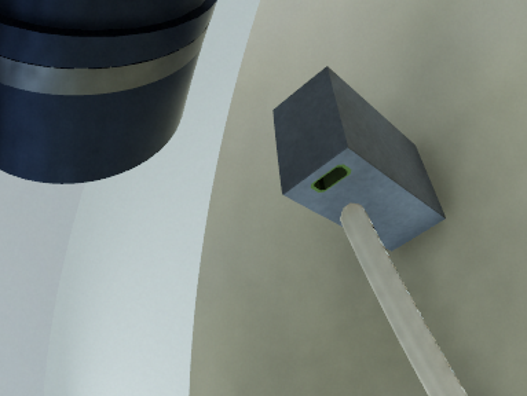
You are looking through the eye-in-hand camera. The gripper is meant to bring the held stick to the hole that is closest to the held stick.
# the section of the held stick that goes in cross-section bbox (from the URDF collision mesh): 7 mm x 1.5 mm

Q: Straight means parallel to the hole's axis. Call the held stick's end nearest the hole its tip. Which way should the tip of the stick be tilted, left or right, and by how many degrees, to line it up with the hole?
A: Right, 9.3 degrees
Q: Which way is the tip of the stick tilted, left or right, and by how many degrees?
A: Left, 9.3 degrees
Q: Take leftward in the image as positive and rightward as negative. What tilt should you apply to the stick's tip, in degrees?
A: -9.3°
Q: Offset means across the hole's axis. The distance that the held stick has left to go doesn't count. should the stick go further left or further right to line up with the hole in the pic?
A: further left
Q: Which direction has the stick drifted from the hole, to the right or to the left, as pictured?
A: It has drifted to the right.
